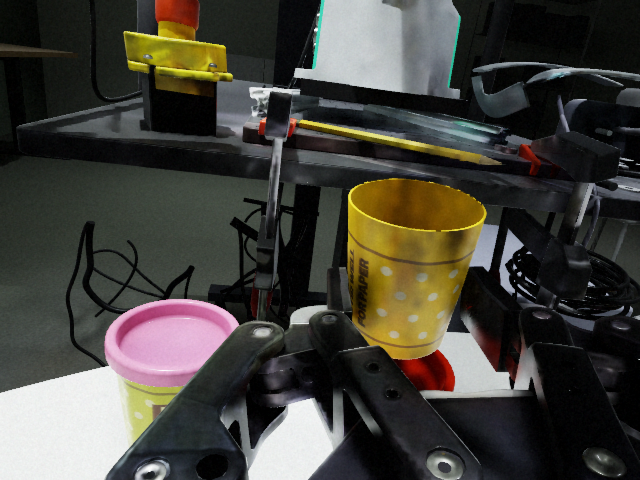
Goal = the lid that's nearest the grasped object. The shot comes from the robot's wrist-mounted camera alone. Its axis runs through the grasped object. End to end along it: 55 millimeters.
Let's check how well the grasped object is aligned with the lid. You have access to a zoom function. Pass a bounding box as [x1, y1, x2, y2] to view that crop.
[210, 170, 500, 460]
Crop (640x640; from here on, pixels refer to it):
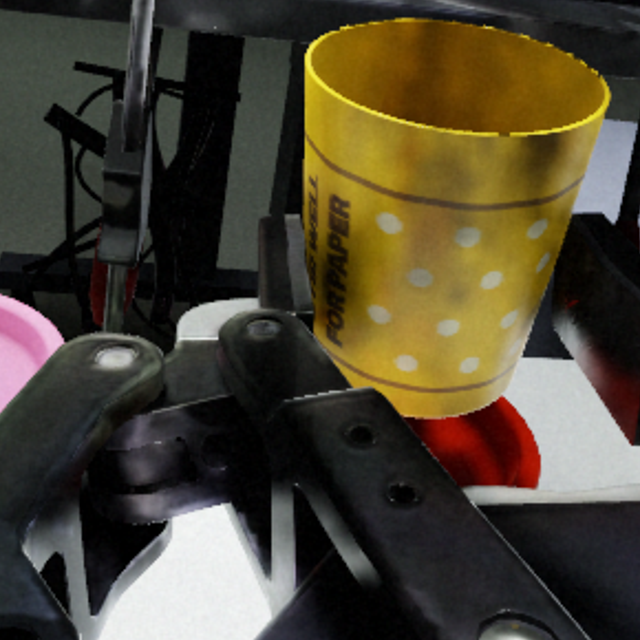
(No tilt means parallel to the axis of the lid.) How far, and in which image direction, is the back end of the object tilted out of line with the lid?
2° to the left
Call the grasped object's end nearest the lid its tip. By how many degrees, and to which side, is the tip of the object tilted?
2° to the right
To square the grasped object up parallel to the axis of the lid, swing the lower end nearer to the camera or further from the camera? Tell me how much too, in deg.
Nearer, 7 degrees
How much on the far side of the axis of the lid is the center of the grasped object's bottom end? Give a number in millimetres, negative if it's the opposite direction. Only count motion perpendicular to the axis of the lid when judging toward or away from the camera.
7.3
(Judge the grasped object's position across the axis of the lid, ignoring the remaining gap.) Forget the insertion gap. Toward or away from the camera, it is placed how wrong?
Too far away from the camera
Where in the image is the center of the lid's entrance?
[397, 421]
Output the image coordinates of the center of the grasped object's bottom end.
[408, 351]
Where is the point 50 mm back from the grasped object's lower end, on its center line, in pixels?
[450, 100]
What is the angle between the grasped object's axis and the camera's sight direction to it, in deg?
52 degrees
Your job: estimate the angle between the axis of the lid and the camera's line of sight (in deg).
55 degrees
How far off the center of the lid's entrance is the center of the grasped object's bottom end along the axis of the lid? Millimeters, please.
9.9 mm
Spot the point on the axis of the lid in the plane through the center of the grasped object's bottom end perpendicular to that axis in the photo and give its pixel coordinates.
[407, 374]
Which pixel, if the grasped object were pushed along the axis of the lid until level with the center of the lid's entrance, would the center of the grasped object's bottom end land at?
[398, 397]
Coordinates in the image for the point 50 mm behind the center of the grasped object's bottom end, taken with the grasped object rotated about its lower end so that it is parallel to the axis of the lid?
[466, 90]
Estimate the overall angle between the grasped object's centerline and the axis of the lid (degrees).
7 degrees
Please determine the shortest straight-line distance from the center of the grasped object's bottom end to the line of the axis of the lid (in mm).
7.4 mm
